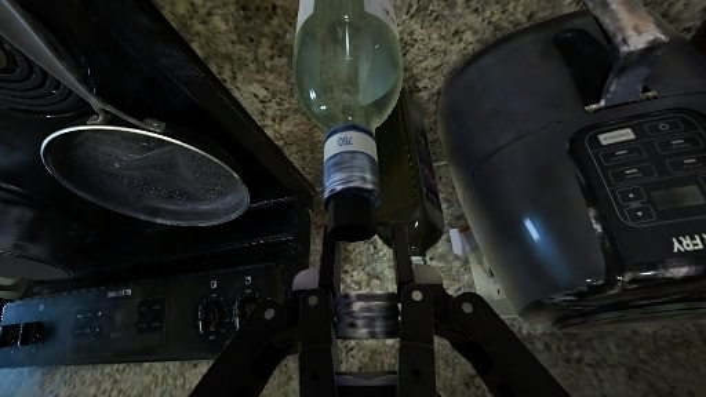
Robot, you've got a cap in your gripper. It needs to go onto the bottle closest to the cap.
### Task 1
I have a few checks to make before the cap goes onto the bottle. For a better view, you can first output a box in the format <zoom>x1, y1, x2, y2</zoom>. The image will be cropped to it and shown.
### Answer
<zoom>250, 170, 460, 380</zoom>
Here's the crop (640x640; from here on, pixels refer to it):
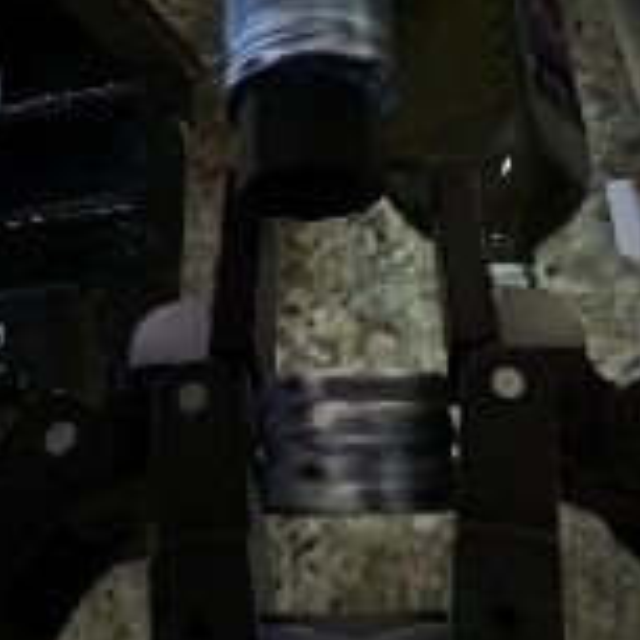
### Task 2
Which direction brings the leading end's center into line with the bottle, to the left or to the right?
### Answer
Left
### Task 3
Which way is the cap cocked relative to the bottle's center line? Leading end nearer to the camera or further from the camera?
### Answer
Nearer
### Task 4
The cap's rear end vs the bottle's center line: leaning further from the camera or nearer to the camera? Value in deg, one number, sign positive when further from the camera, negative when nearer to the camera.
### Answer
4
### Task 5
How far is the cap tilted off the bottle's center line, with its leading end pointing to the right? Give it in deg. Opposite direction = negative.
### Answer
1
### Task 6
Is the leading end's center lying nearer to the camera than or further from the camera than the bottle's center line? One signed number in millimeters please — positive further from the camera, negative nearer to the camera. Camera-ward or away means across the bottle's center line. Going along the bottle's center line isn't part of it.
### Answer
10
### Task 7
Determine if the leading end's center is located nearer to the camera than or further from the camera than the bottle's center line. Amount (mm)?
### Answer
Further, 10 mm
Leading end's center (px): (354, 382)
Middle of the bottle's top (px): (312, 193)
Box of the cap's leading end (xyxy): [258, 365, 451, 396]
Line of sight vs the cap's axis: 82°
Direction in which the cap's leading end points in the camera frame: [-0.02, -0.89, 0.45]
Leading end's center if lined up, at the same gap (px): (317, 367)
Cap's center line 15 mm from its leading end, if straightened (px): (359, 489)
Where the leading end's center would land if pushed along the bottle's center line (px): (346, 216)
